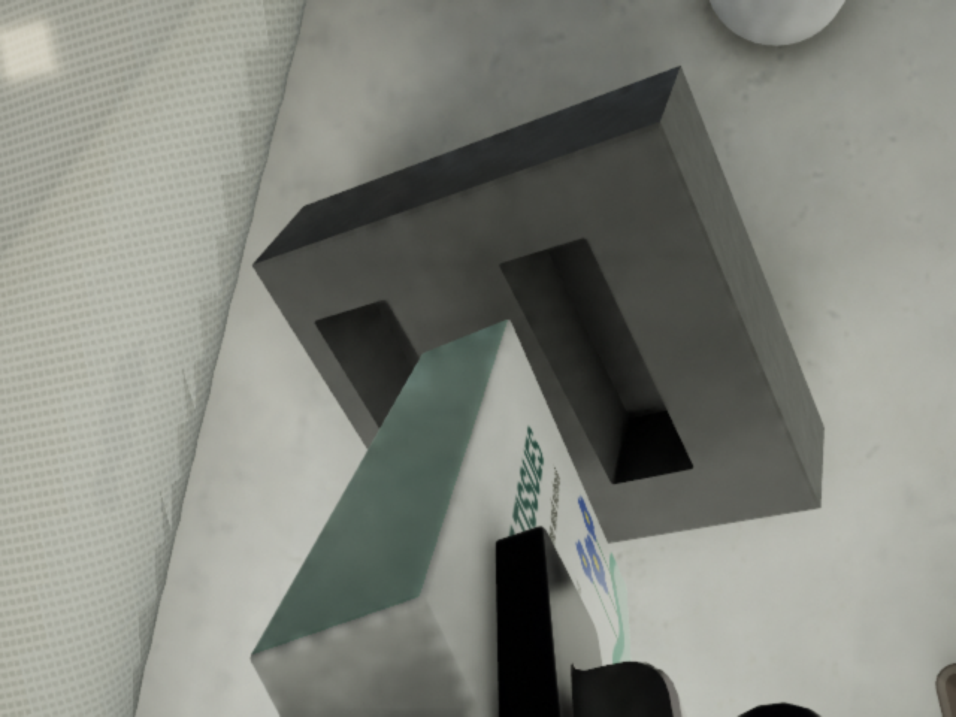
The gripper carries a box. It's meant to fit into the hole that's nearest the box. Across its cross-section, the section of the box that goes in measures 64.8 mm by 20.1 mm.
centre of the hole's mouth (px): (599, 369)
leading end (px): (526, 472)
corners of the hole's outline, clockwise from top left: (498, 264), (585, 236), (694, 468), (611, 484)
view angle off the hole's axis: 37°
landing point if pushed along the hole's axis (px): (563, 373)

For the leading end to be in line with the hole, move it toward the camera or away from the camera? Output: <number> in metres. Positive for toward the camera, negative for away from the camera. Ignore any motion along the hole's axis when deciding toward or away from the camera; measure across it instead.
0.004

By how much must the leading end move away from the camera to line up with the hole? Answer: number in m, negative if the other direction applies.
-0.004

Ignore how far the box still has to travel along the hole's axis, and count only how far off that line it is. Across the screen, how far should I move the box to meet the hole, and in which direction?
8 mm to the right

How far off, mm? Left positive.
8 mm

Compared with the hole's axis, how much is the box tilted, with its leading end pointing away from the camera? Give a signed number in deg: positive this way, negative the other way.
22

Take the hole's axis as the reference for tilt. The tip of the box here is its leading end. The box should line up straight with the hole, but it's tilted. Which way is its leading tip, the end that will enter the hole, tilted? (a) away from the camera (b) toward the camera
a

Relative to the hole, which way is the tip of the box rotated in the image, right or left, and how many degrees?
Left, 5 degrees

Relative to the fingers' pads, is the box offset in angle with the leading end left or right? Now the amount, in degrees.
right, 1°
